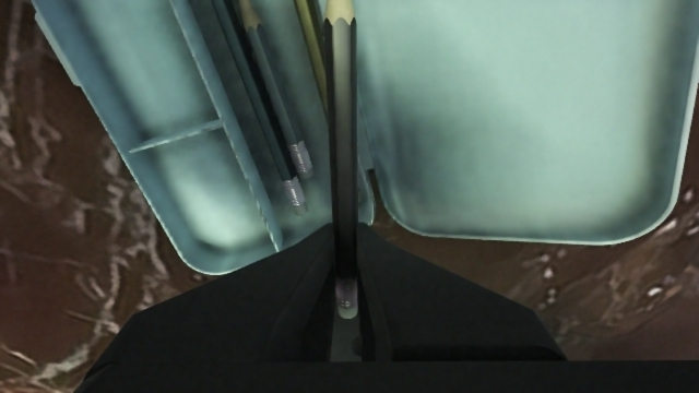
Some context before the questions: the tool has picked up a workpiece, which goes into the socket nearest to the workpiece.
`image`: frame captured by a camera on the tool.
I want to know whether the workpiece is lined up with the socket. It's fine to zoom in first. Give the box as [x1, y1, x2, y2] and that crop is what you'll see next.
[280, 233, 440, 393]
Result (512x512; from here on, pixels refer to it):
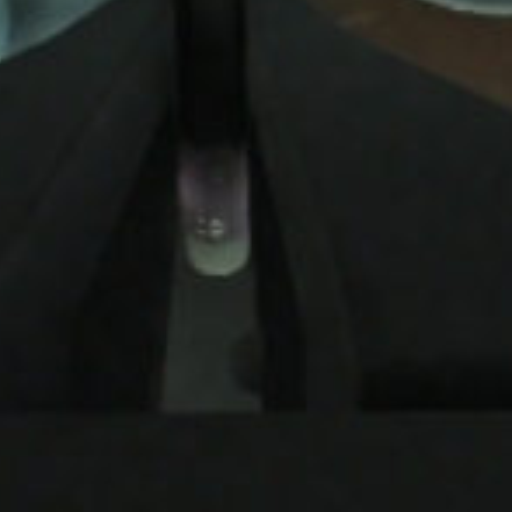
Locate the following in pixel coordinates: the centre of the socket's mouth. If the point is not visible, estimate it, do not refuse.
(269, 357)
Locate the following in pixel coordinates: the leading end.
(218, 255)
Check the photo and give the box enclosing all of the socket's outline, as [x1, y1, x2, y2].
[226, 322, 311, 395]
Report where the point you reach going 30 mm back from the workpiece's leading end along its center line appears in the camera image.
(212, 33)
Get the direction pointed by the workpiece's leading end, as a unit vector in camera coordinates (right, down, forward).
[0.02, 0.89, 0.45]
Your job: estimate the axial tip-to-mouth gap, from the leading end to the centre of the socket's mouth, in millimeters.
19.9 mm
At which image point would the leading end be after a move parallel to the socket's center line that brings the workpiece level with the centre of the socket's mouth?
(255, 377)
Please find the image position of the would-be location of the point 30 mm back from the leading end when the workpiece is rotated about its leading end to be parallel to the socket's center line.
(151, 37)
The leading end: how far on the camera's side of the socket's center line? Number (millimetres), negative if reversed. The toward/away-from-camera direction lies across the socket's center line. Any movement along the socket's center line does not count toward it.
2.1
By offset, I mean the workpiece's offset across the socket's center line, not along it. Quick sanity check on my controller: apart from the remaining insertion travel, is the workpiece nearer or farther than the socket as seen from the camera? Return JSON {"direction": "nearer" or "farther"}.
{"direction": "nearer"}
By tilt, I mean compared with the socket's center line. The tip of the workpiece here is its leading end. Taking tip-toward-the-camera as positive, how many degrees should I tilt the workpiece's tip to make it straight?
3 degrees
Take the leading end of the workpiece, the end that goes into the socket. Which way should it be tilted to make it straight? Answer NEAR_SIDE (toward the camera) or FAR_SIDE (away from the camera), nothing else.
NEAR_SIDE
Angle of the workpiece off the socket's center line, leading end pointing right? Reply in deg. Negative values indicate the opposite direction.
-11
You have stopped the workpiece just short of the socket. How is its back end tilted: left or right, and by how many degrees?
Right, 11°
